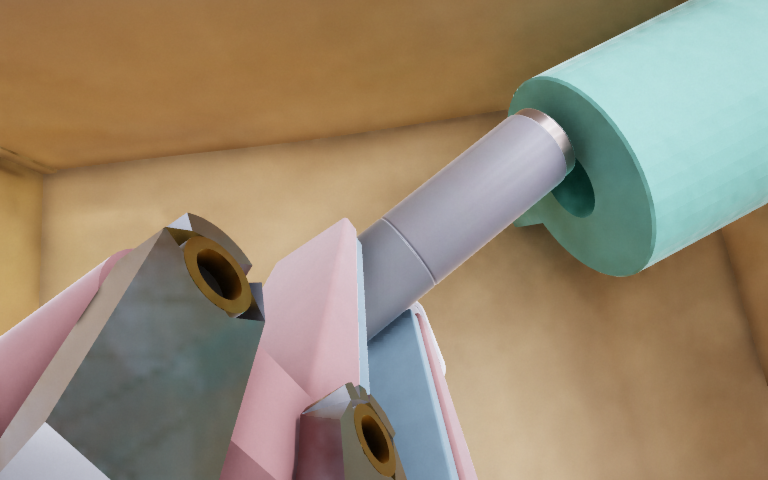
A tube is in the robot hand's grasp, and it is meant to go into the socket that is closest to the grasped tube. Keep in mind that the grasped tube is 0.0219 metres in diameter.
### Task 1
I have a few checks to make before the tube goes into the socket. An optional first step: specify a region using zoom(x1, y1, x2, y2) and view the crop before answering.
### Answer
zoom(220, 0, 660, 440)
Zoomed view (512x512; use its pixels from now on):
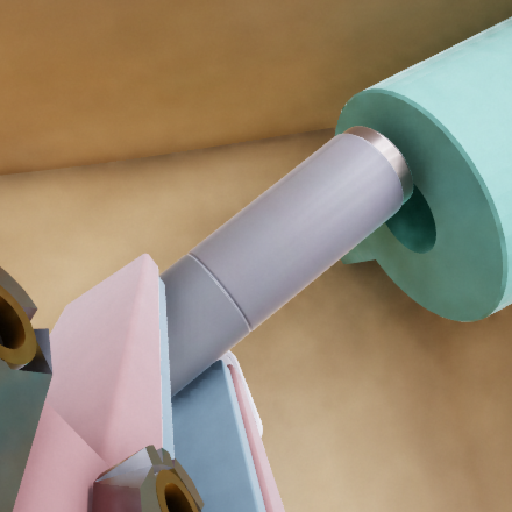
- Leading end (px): (377, 164)
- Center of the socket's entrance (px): (403, 211)
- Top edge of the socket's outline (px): (381, 170)
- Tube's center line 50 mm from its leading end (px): (205, 302)
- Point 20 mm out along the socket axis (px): (331, 248)
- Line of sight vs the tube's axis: 60.7°
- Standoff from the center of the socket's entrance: 5 mm
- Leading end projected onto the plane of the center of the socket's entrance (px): (395, 155)
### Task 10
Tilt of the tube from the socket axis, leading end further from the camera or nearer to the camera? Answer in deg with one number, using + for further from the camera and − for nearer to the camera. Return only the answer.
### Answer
2.3
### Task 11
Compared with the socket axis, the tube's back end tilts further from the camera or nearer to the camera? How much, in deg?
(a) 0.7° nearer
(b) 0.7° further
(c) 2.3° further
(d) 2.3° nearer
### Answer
d
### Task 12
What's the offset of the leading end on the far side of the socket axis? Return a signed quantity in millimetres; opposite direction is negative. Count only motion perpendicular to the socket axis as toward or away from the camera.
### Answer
-9
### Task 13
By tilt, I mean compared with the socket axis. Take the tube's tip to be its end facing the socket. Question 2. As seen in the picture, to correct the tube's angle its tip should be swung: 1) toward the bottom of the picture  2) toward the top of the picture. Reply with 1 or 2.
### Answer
1
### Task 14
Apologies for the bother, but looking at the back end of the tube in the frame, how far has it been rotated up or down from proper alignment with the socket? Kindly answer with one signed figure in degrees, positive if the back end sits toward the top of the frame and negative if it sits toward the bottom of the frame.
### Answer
-11.6°
